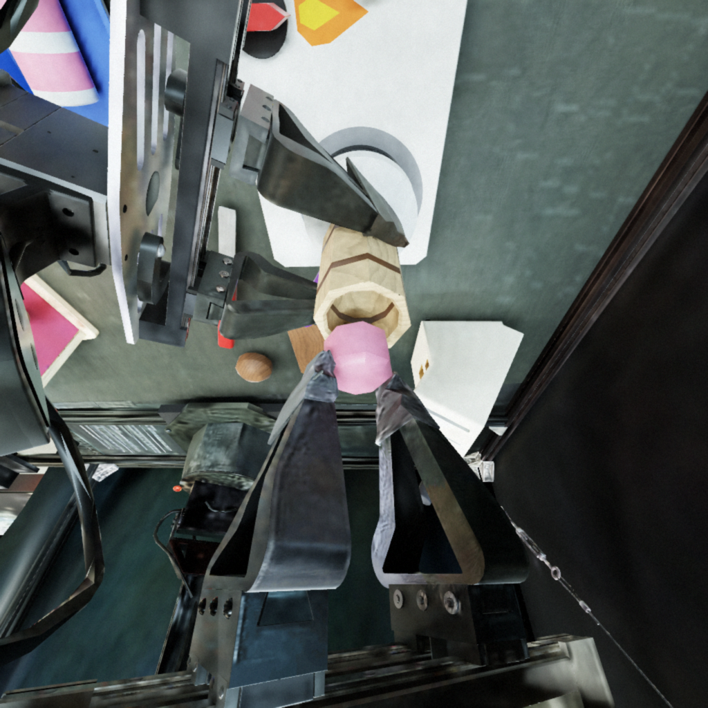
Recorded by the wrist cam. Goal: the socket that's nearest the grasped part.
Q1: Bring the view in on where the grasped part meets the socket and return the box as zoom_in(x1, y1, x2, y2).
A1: zoom_in(240, 240, 420, 420)
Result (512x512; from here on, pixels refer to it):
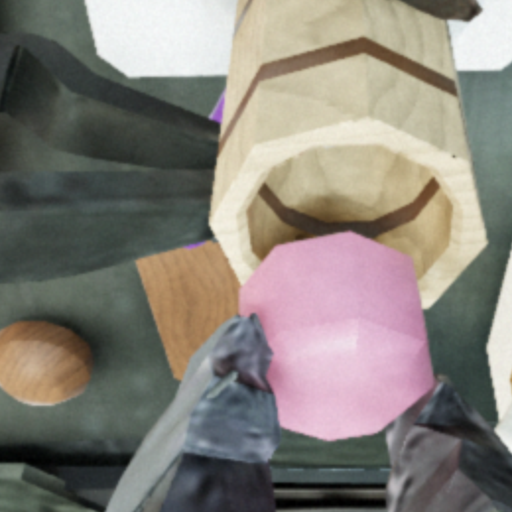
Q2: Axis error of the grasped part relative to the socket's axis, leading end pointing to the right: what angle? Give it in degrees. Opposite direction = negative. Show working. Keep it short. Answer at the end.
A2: Leading end at (330, 274)
20 mm back along its center line: (338, 376)
If it were straight, that would be at (330, 372)
The difference has a component of 8.3 px to the right
At about 6.85 px/mm, that's 8.3 / 6.85 = 1.2 mm
Its back end leans asin(1.2 / 20) = 3° that way, so its leading end points to the left
Answer: -3
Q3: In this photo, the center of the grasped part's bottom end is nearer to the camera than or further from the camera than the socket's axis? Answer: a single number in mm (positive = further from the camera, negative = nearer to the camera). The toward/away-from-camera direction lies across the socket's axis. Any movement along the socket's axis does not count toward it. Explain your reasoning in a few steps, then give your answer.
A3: Leading end at (330, 274), socket at (351, 233)
Gap along the axis ≈ 5.9 mm
Pushed straight in, it lands at (330, 249)
Its miss has a component of 15.5 px further from the camera
Scale that way ≈ 4.5 px/mm
Offset = 15.5 / 4.5 = 3.4 mm
Answer: 3.4
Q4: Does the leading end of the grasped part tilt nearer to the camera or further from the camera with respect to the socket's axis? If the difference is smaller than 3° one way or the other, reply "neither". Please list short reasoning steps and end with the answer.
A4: If it were straight, the grasped part would be seen about 45° from end-on
It's seen about 49° from end-on
Its back end leans 49 - 45 = 4° further from the camera, so its leading end points nearer to the camera
Answer: Nearer
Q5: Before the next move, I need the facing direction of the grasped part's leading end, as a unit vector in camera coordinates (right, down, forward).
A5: [-0.06, -0.79, 0.62]
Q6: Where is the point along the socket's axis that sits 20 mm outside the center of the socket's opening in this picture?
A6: (352, 325)
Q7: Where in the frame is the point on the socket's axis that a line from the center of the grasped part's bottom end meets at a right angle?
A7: (351, 258)
